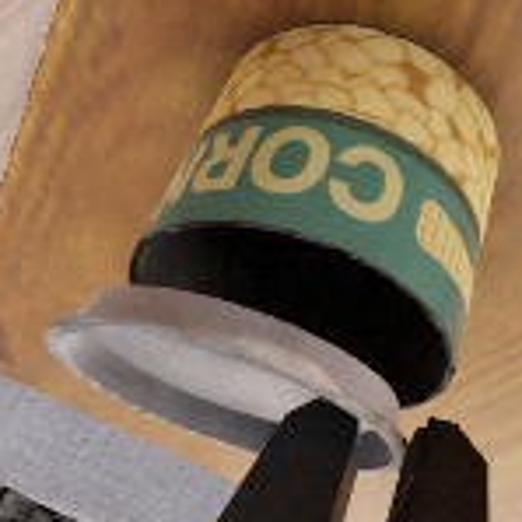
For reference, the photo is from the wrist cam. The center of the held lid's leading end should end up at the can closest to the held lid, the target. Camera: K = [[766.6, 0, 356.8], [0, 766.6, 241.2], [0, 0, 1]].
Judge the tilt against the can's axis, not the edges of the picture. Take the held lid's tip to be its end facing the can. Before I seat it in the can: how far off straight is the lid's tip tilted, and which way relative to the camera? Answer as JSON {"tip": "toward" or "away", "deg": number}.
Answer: {"tip": "toward", "deg": 8.8}
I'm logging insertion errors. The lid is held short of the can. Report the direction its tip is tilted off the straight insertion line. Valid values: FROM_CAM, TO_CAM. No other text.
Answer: TO_CAM
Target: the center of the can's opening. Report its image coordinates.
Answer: (288,331)
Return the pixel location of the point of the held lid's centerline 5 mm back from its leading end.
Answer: (233,390)
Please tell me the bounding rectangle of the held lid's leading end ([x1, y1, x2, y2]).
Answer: [87, 284, 399, 427]
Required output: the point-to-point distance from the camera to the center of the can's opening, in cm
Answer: 14.9 cm
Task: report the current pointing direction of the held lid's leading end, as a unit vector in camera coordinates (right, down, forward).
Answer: [0.28, -0.84, 0.46]
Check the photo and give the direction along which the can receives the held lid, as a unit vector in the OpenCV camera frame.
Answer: [0.26, -0.77, 0.59]
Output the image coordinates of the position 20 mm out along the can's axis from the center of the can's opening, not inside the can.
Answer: (253,426)
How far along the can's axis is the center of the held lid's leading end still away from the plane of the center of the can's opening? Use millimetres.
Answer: 10.0 mm
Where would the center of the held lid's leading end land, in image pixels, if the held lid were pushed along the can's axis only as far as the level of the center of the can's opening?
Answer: (261,319)
